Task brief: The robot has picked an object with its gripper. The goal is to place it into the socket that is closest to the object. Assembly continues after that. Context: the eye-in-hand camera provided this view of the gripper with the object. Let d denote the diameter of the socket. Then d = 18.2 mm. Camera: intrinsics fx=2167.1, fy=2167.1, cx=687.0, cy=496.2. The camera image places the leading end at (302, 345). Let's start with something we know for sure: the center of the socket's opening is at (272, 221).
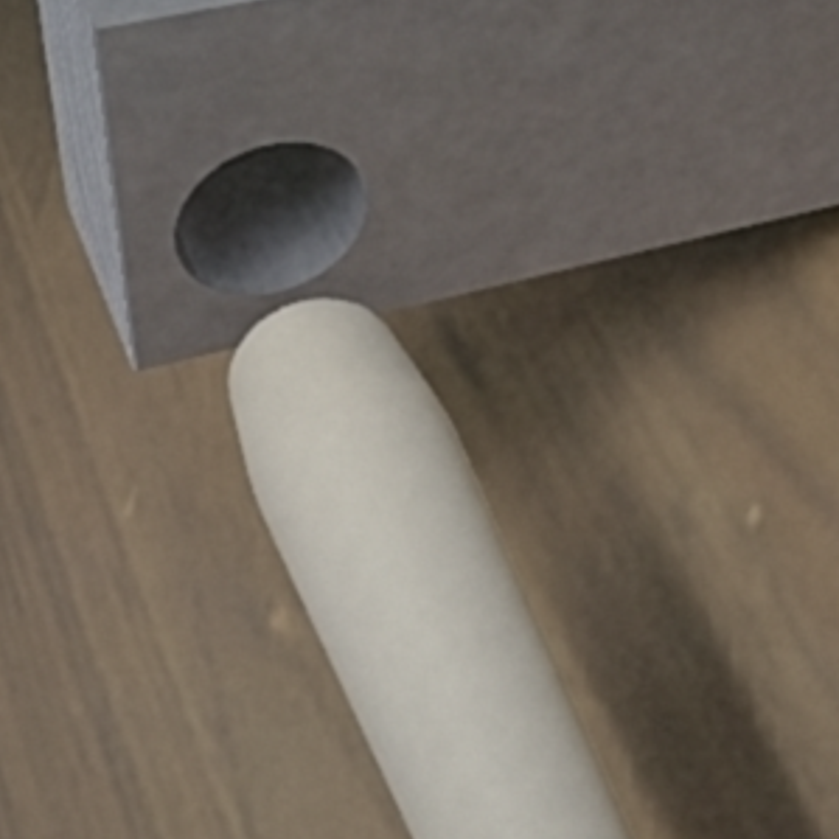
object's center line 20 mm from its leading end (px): (377, 513)
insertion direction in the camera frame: [-0.42, -0.72, 0.55]
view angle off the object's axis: 47°
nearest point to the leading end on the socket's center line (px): (335, 352)
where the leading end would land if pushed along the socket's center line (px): (240, 212)

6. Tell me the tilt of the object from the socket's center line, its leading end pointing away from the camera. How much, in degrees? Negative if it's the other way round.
1

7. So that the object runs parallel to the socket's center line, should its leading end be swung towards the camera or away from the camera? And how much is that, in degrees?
1° towards

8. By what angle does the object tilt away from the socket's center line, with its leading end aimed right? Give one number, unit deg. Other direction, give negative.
1

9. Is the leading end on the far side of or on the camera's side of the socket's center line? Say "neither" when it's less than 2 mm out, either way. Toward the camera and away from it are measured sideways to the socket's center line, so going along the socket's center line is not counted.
camera's side

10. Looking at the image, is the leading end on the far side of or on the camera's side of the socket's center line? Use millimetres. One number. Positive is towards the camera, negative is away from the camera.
2.7
